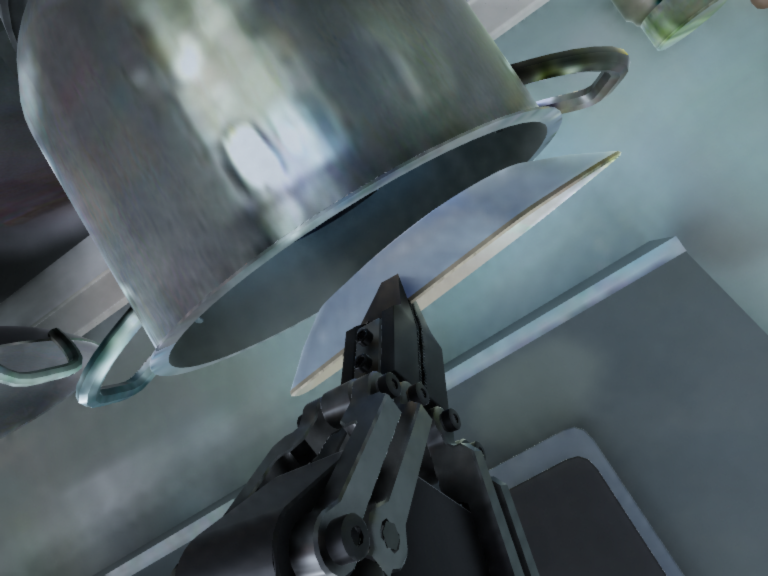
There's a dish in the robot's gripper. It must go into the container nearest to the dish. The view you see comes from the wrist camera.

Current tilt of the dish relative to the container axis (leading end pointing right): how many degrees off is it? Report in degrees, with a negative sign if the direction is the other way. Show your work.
Leading end at (414, 245)
30 mm back along its center line: (446, 287)
If it were straight, that would be at (442, 289)
The difference has a component of 4.2 px right
At about 1.77 px/mm, that's 4.2 / 1.77 = 2.4 mm
Its tail end leans asin(2.4 / 30) = 5° that way, so its leading end points left
=> -5
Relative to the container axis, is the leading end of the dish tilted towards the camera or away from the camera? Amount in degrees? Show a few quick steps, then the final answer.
If it were straight, the dish would be seen about 83° from end-on
It's seen about 82° from end-on
Its tail end leans 83 - 82 = 1° towards the camera, so its leading end points away from the camera
=> away, 1°
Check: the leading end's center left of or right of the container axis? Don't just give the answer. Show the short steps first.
Leading end at (414, 245), container at (366, 258)
Gap along the axis ≈ 8.9 mm
Pushed straight in, it lands at (406, 232)
Its miss has a component of 47.4 px right
Scale that way ≈ 1.73 px/mm
Offset = 47.4 / 1.73 = 27.4 mm
=> right
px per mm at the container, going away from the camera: 0.3
